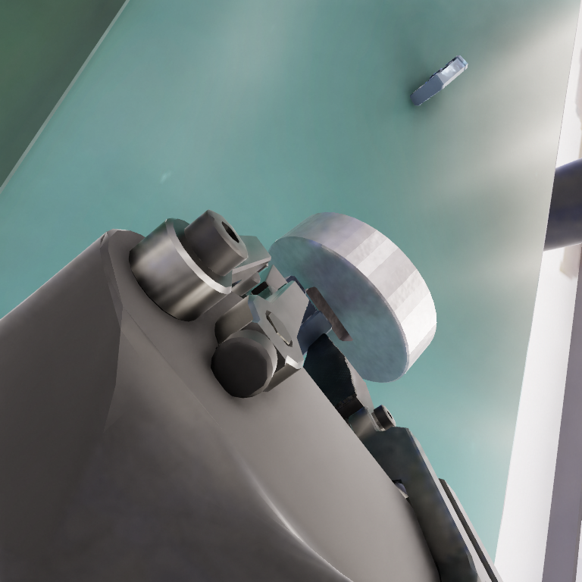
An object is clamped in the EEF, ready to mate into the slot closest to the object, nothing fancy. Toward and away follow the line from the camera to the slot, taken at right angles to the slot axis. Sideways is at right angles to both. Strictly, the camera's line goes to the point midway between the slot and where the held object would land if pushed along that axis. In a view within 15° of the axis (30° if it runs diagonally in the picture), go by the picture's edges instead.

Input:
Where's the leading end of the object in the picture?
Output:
(309, 301)
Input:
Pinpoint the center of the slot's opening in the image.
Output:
(328, 314)
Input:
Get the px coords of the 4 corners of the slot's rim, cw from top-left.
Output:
(303, 289), (315, 286), (353, 341), (340, 341)
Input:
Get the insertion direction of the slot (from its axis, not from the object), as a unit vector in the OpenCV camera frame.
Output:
[0.69, -0.59, 0.43]
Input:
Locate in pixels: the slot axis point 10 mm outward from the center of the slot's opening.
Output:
(313, 328)
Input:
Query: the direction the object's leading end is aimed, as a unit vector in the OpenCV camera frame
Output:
[0.72, -0.62, 0.31]
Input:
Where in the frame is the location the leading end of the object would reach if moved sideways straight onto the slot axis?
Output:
(322, 320)
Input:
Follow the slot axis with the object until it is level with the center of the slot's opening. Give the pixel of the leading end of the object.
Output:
(315, 296)
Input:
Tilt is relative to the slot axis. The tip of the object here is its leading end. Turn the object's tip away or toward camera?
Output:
away
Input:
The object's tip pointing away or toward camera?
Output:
toward
